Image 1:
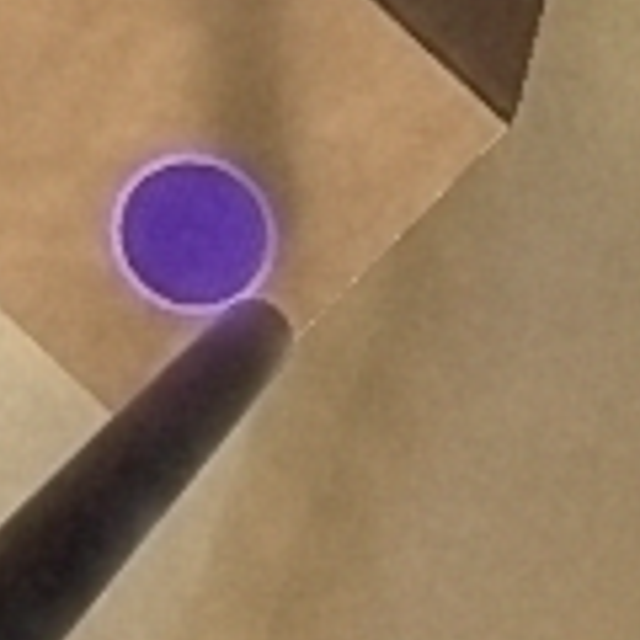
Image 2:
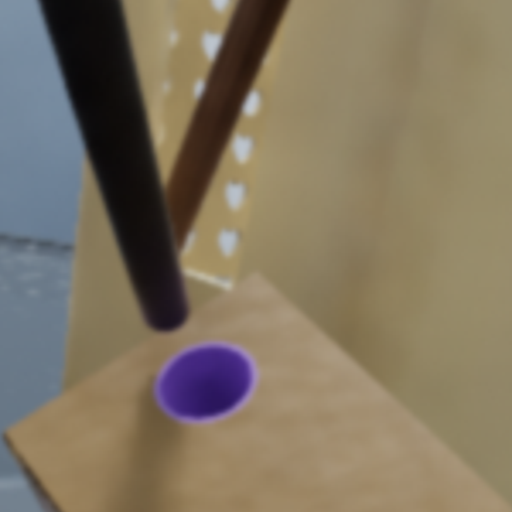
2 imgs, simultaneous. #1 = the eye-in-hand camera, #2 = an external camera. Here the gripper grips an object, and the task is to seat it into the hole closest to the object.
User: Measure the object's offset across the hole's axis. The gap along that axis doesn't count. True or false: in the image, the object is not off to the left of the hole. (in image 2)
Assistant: False

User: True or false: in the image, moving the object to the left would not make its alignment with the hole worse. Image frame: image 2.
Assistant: False

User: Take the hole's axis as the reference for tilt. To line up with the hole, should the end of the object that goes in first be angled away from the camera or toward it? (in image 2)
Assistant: toward

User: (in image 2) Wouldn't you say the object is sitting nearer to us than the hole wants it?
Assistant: No

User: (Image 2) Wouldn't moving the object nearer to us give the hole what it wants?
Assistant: Yes

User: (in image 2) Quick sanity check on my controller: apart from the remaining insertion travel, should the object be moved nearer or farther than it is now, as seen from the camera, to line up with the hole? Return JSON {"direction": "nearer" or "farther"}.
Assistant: {"direction": "nearer"}

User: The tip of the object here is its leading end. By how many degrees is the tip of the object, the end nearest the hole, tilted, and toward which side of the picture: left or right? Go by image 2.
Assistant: 2° to the left

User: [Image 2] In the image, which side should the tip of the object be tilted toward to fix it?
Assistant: Right
